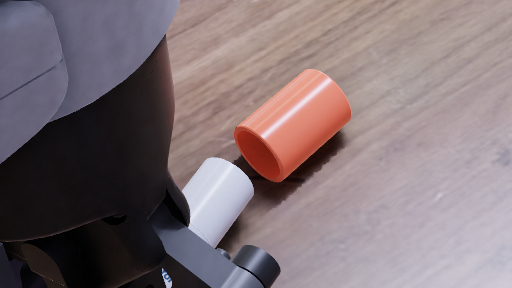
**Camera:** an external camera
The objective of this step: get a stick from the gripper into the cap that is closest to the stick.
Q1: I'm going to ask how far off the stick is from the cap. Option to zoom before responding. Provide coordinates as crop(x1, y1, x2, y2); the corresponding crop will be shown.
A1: crop(160, 110, 320, 270)
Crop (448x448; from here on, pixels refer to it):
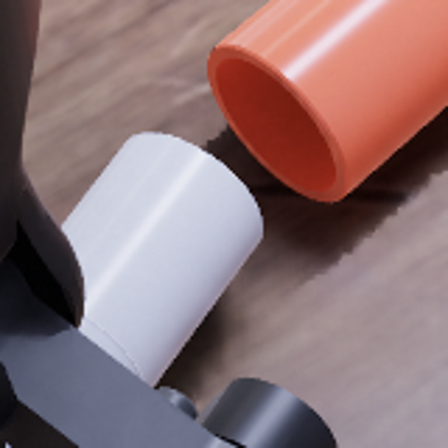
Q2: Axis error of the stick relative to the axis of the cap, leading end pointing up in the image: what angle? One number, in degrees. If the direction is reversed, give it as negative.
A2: 11
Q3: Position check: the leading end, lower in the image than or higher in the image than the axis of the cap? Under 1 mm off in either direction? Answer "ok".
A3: ok
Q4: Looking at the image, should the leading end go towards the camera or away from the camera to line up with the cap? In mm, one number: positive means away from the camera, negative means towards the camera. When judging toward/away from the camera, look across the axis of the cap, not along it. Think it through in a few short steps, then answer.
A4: Leading end at (193, 191), cap at (275, 125)
Gap along the axis ≈ 15.3 mm
Pushed straight in, it lands at (279, 116)
Its miss has a component of 9.0 px towards the camera
Scale that way ≈ 3.06 px/mm
Offset = 9.0 / 3.06 = 2.9 mm
Answer: 2.9
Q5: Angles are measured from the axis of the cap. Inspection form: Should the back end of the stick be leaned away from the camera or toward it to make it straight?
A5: The back end should be leaned 8° away from the camera.
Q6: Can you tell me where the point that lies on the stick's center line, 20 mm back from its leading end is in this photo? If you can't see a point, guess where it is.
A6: (106, 307)
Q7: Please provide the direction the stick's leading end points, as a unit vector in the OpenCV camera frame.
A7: [0.52, -0.69, 0.51]
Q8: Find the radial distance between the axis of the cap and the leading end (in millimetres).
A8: 3.0 mm
